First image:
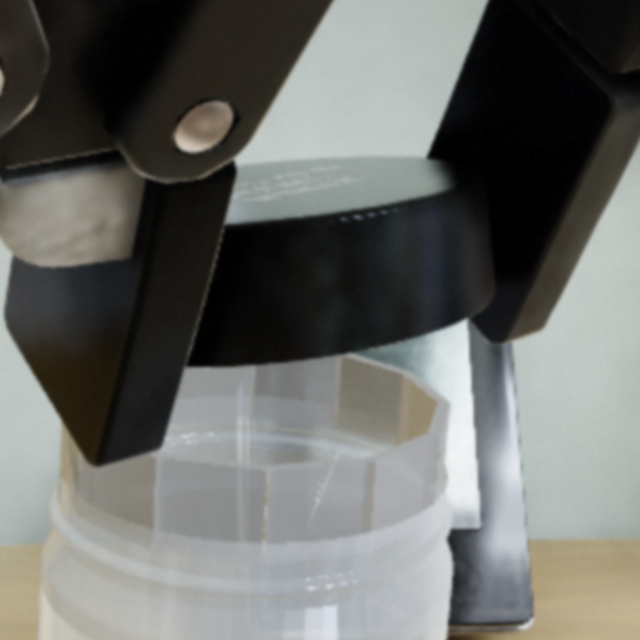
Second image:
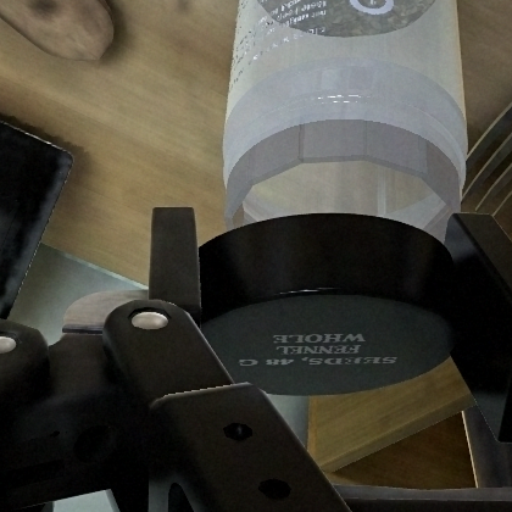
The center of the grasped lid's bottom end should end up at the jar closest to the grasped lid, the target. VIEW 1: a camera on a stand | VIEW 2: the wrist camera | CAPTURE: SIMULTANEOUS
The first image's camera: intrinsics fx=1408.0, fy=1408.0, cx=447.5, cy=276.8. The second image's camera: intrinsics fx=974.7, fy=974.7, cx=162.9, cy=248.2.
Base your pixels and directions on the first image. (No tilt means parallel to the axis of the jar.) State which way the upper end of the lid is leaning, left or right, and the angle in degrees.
Left, 9.4 degrees

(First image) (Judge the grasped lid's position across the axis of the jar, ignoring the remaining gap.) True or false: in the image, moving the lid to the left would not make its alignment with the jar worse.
True

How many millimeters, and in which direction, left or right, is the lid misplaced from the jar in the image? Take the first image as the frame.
2 mm, right

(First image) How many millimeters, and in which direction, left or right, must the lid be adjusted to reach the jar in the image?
2 mm, left

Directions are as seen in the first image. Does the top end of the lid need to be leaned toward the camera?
Yes

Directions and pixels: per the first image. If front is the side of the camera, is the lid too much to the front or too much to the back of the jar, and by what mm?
Too much to the back, 5 mm.

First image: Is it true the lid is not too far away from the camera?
No

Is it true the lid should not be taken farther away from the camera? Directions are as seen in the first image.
Yes
